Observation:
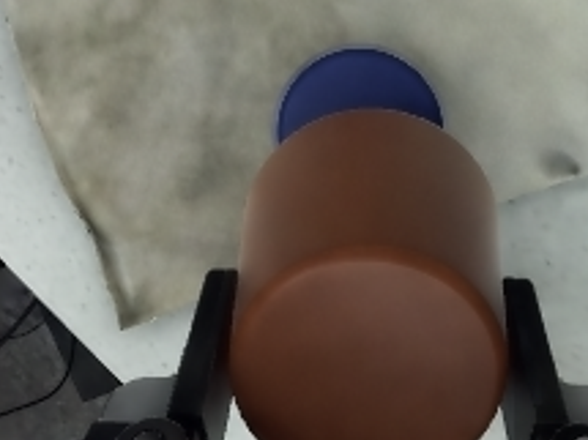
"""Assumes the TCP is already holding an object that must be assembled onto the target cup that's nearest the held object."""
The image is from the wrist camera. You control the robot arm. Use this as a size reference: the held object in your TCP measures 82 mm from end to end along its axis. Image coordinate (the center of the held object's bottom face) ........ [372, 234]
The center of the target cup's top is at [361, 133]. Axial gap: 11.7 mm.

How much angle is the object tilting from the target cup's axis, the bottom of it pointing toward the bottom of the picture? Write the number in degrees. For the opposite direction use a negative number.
-11

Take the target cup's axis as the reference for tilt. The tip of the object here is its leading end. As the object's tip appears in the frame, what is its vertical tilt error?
Tip tilted up

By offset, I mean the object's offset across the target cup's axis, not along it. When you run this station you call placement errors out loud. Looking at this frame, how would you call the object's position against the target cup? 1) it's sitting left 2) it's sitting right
2

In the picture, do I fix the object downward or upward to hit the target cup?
Fix it upward in the picture.

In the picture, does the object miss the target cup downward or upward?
It misses downward in the picture.

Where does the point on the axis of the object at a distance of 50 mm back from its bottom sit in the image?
[370, 305]

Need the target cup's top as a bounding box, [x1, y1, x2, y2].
[278, 51, 442, 213]

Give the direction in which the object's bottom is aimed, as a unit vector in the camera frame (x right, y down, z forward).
[-0.04, -0.33, 0.94]

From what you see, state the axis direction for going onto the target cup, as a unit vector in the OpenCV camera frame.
[-0.06, -0.14, 0.99]

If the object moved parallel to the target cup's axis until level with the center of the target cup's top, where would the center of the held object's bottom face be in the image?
[371, 228]

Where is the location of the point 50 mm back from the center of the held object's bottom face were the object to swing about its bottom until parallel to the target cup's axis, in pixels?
[375, 266]

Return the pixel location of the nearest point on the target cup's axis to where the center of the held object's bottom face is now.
[361, 133]
